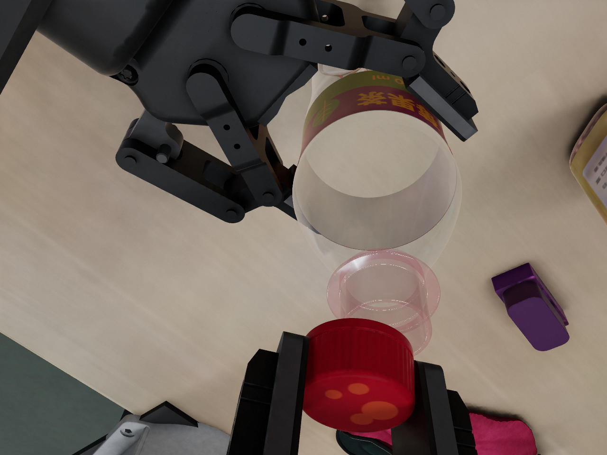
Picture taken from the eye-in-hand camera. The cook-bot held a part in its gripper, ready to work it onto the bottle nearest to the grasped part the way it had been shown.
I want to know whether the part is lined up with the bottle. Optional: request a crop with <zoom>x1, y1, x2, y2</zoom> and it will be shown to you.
<zoom>190, 205, 440, 455</zoom>
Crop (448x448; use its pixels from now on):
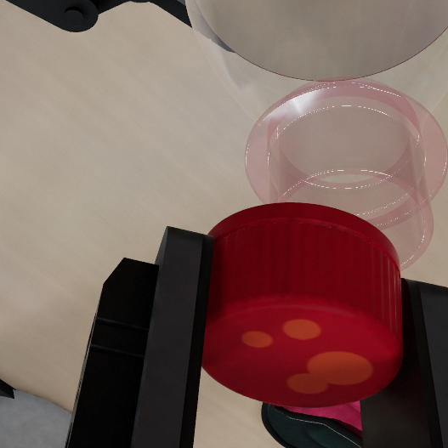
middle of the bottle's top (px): x=350, y=229
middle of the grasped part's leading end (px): x=298, y=263
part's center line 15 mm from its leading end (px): x=294, y=356
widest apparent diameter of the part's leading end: 199 px
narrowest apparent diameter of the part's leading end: 115 px
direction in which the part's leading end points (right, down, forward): [0.11, -0.67, 0.73]
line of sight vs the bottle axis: 47°

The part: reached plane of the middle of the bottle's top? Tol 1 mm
no
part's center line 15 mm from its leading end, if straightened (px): x=297, y=348
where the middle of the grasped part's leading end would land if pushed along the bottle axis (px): x=299, y=236

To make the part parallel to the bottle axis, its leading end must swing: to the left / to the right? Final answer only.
left

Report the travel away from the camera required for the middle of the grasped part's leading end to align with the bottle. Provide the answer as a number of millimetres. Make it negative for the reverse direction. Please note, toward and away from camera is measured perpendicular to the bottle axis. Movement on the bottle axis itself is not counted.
-1.5

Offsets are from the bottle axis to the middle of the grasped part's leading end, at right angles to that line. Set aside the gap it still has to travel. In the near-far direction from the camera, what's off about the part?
It's too far from the camera.

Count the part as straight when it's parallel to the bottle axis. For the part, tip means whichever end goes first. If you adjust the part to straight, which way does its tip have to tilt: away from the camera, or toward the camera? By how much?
Away from the camera, 7 degrees

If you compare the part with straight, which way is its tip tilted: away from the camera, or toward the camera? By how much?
Toward the camera, 7 degrees

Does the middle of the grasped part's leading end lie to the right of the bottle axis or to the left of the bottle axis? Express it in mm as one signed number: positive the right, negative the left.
-7.7

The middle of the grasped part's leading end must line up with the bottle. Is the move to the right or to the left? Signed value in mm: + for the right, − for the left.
7.7
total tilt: 7°
